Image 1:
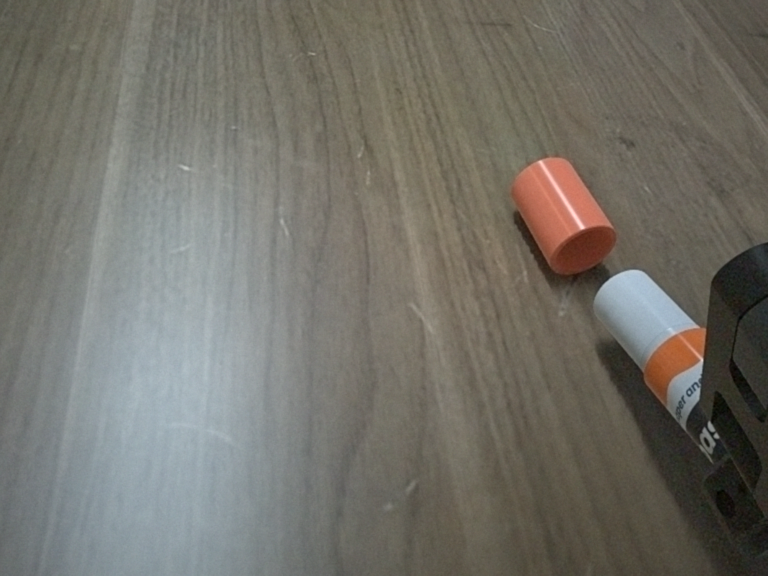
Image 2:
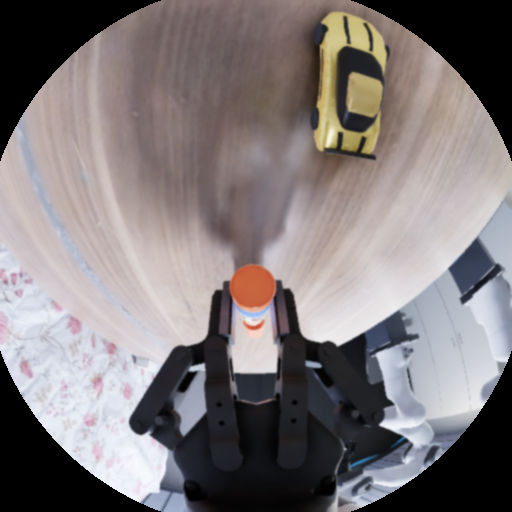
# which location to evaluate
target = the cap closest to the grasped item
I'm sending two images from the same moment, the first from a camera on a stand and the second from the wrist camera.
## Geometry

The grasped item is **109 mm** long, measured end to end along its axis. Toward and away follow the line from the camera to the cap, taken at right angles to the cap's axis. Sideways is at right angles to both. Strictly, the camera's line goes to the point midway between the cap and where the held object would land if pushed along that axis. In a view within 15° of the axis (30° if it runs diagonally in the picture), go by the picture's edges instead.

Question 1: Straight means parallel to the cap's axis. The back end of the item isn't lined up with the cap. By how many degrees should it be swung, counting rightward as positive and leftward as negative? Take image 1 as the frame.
-8°

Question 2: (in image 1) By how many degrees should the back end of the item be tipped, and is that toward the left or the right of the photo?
8°, toward the left.

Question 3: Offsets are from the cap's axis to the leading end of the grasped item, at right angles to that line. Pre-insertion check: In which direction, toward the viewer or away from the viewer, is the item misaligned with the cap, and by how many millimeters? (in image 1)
Toward the viewer, 2.8 mm

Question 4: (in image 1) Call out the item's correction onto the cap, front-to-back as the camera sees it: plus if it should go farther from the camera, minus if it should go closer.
+2.8 mm

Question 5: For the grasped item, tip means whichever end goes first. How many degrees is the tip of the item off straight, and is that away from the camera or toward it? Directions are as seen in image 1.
12°, away from the camera

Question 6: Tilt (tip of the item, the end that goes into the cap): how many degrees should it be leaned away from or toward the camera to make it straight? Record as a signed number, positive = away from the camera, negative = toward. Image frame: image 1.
-12°

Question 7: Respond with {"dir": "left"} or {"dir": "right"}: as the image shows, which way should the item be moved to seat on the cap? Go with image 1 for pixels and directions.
{"dir": "left"}
